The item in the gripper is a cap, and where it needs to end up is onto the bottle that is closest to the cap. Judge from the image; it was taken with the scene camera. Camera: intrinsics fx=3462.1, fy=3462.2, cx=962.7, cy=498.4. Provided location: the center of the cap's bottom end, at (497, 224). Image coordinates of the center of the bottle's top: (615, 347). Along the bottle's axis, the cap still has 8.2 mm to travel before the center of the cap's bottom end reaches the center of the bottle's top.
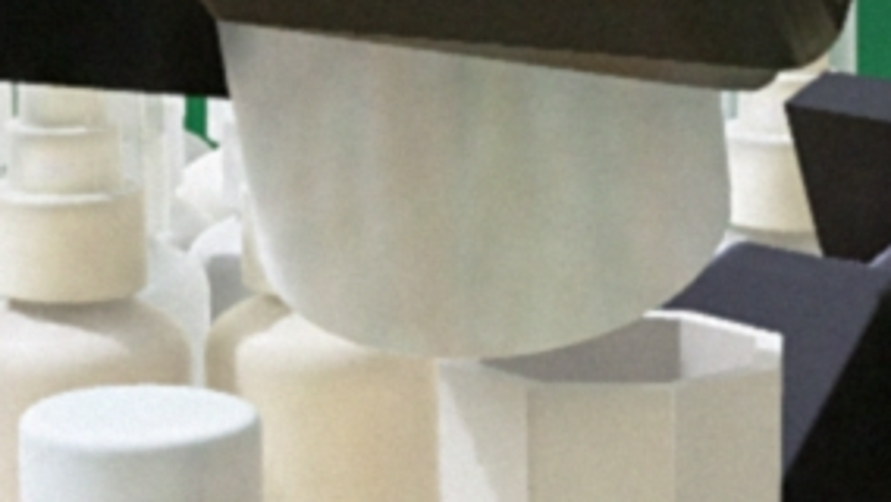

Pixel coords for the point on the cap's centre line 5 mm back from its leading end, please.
(486, 145)
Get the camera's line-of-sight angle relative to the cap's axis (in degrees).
57
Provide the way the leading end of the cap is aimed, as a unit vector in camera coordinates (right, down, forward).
[0.04, 0.78, 0.62]
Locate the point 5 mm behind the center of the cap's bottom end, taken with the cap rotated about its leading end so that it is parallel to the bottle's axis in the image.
(497, 131)
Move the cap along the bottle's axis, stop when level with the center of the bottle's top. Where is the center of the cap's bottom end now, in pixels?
(498, 374)
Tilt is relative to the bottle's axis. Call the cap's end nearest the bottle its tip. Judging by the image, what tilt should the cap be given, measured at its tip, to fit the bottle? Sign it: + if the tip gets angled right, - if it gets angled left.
-6°
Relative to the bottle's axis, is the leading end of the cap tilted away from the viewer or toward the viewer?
Away
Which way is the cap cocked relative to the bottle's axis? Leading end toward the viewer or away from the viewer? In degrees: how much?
22° away
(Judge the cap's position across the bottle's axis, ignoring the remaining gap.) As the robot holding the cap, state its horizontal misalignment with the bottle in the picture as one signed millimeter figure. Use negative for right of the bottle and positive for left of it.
+6.4 mm
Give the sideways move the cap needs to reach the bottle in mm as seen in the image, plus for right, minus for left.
+6.4 mm
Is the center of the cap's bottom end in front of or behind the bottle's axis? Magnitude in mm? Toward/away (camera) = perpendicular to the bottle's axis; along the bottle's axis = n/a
6.4 mm in front
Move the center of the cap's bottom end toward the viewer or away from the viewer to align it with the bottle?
Away
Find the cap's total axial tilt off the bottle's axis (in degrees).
23
